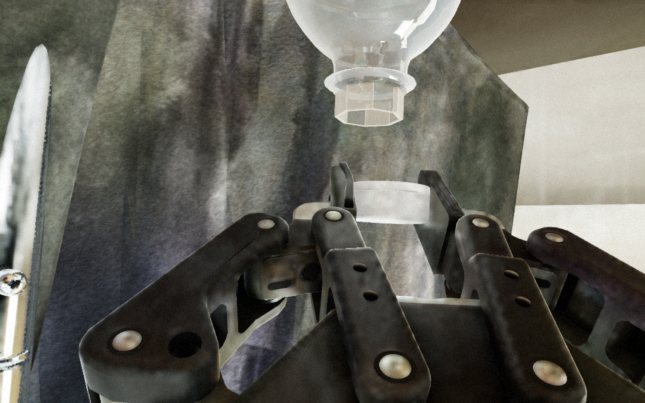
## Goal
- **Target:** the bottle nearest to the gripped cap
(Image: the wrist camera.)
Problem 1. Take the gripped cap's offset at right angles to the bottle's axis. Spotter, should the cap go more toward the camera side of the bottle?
Yes
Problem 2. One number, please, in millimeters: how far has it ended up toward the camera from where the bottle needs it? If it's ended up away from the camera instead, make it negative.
-5.4 mm
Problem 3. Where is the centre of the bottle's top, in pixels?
(369, 118)
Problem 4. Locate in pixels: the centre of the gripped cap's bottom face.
(387, 186)
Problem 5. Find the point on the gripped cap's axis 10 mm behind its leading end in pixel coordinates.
(386, 215)
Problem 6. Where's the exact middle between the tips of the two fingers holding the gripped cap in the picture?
(380, 191)
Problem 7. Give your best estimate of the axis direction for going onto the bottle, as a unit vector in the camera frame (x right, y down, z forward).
[0.04, -0.99, 0.09]
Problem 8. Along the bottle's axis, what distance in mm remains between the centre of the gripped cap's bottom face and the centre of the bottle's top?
22.6 mm
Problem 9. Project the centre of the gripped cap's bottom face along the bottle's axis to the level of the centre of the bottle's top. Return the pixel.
(389, 122)
